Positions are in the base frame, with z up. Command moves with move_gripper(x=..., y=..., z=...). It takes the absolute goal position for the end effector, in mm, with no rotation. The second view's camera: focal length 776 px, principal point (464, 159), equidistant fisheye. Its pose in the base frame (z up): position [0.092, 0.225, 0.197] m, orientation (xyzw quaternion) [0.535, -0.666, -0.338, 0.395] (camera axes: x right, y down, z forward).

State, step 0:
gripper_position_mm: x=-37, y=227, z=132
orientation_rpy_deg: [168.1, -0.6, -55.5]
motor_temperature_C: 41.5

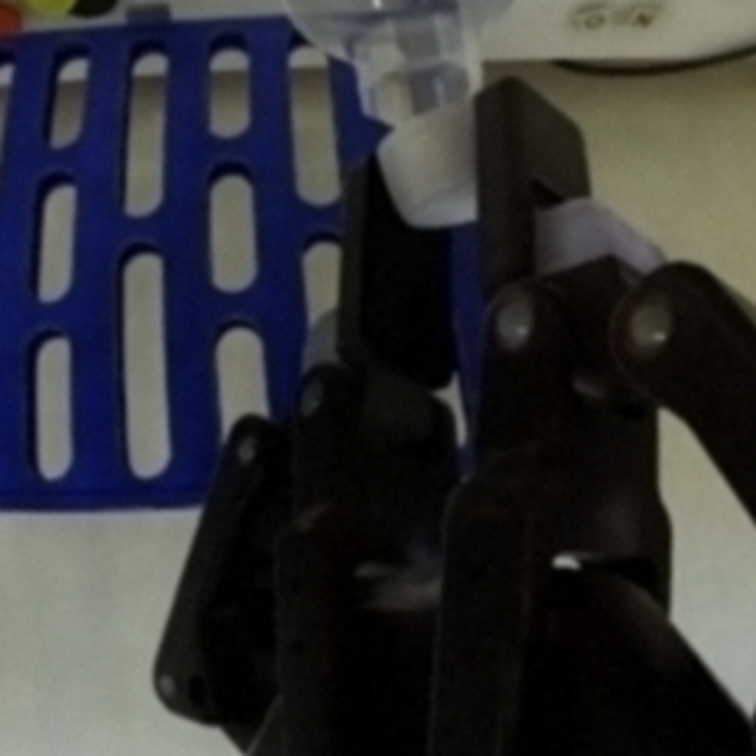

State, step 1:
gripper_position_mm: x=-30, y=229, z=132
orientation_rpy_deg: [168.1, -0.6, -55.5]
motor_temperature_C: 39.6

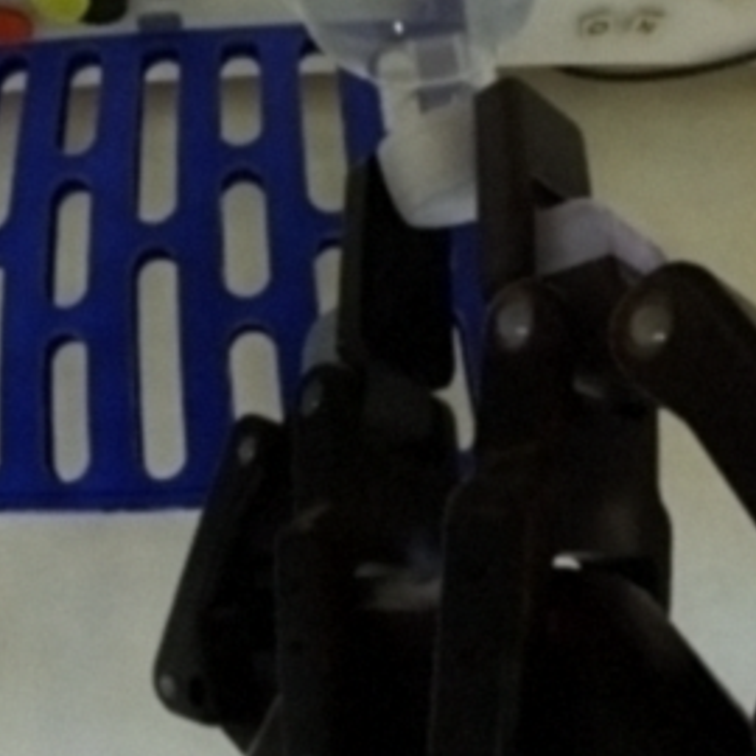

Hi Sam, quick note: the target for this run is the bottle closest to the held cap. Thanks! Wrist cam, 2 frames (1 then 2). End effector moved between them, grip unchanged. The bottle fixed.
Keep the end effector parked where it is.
move_gripper(x=-30, y=229, z=132)
